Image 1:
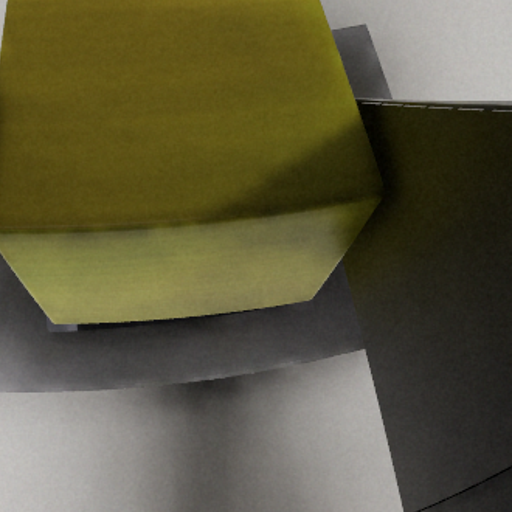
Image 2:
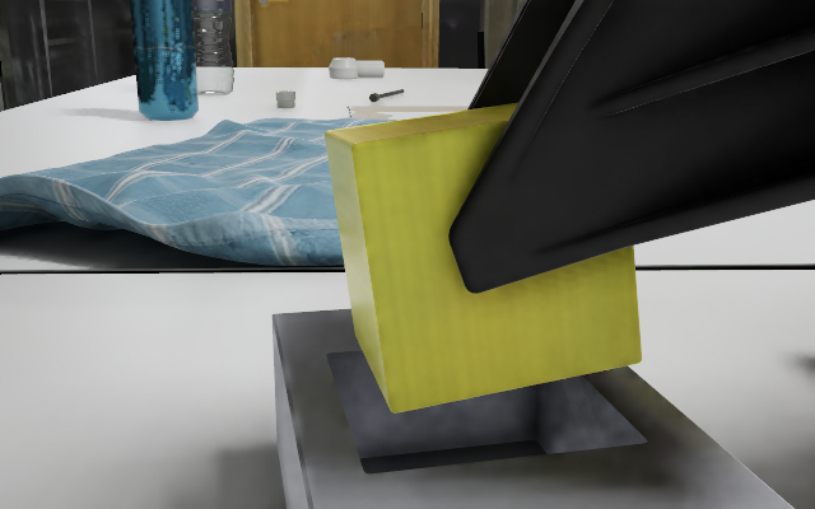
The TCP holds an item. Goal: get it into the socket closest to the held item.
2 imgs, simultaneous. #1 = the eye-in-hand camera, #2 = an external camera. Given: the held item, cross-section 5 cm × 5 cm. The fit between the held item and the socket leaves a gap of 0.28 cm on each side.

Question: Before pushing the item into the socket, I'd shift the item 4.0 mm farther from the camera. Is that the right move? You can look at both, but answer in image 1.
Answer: Not yet. Tilt the item's upper end 6.5° left and 6.1° closer to the camera, pivoting on its leading end. Then make that move, and guide it straight in.
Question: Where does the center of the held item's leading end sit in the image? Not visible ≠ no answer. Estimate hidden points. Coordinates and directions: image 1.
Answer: (171,204)
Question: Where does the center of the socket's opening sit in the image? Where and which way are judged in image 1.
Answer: (162,201)
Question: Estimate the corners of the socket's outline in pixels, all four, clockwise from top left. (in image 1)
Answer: (39,107), (261,78), (310,299), (47,332)
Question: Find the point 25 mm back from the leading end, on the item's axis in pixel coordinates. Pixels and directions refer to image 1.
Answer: (170,146)
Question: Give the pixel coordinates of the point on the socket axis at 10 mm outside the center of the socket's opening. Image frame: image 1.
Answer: (157,188)
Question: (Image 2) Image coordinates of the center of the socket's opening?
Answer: (469,392)
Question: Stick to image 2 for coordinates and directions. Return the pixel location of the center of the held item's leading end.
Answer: (483,349)
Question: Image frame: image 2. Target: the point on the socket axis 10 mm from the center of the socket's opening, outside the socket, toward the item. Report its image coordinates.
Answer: (470,350)
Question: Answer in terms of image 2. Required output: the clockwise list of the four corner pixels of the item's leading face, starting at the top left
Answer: (355,337), (550,300), (644,364), (391,416)
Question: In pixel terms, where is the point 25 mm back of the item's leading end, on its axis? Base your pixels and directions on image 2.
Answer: (470,237)
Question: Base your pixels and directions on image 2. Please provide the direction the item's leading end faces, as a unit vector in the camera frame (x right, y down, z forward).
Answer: [0.13, 0.97, 0.22]
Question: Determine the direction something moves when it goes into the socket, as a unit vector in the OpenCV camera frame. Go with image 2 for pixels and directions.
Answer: [-0.01, 0.96, 0.28]
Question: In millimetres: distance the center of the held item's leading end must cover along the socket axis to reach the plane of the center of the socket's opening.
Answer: 8.9 mm
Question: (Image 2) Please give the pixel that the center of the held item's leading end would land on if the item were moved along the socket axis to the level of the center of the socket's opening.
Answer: (482,386)
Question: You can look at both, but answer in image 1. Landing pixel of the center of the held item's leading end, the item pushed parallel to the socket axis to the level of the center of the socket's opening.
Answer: (174,215)
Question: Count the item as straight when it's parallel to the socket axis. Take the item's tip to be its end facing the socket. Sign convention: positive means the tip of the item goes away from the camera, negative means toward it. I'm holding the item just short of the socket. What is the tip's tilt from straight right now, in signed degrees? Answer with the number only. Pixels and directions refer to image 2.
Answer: -2.9
